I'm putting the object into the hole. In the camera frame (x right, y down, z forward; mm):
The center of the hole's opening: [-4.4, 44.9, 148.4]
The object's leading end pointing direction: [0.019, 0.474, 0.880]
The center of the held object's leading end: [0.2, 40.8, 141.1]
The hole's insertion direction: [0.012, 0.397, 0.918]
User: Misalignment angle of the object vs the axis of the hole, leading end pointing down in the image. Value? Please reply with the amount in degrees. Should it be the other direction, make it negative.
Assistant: 5
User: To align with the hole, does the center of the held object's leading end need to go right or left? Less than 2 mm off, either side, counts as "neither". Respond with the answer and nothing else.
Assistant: Left
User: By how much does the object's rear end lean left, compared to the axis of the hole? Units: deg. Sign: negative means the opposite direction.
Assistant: 0
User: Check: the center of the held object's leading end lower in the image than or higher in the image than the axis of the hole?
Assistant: Higher
